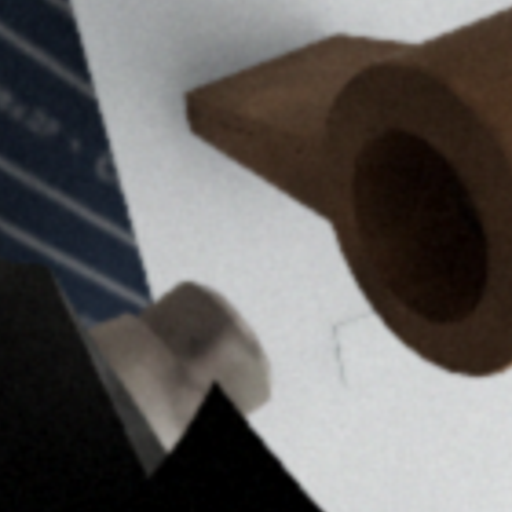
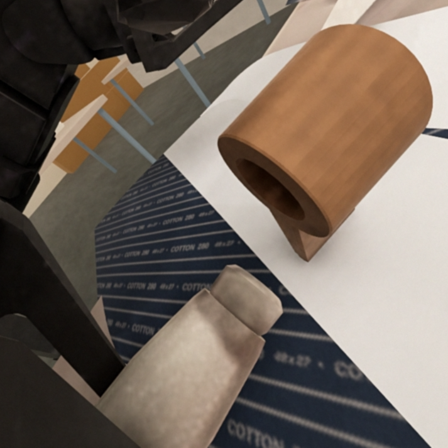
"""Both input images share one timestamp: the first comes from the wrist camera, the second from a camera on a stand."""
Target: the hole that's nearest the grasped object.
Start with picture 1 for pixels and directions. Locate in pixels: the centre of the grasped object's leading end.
(233, 335)
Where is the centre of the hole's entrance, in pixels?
(412, 230)
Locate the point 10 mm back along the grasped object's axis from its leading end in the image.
(181, 373)
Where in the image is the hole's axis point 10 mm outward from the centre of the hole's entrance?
(351, 258)
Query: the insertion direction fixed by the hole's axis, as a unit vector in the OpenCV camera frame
[0.89, -0.42, 0.20]
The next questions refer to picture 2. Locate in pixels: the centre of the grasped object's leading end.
(256, 283)
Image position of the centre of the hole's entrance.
(268, 190)
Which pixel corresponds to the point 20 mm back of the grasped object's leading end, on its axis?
(217, 334)
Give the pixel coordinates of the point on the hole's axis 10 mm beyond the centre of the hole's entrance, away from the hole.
(247, 213)
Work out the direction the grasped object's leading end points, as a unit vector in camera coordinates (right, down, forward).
[0.64, -0.75, 0.20]
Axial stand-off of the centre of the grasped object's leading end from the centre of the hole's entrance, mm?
24.1 mm
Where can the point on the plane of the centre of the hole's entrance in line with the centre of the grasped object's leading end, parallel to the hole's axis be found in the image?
(306, 228)
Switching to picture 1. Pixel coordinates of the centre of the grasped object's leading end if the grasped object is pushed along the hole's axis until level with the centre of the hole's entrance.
(364, 274)
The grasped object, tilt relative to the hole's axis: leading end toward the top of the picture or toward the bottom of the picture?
up
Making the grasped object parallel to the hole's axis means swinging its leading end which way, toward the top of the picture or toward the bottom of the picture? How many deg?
9.8 degrees down
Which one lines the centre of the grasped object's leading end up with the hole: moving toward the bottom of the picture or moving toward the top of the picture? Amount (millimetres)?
2.9 mm up
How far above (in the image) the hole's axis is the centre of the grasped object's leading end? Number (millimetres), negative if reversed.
-2.9
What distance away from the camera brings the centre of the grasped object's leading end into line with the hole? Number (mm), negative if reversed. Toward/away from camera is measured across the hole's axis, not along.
-17.6
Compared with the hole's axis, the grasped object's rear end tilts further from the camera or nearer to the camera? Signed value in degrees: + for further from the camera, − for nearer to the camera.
-1.3
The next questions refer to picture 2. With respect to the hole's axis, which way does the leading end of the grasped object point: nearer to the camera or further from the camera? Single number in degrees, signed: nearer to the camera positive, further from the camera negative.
-9.3
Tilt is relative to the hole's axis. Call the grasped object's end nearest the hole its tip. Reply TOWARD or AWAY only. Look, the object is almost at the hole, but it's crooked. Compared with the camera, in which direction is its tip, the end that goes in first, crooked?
AWAY
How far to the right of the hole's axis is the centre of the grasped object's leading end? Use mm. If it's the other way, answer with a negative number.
16.8
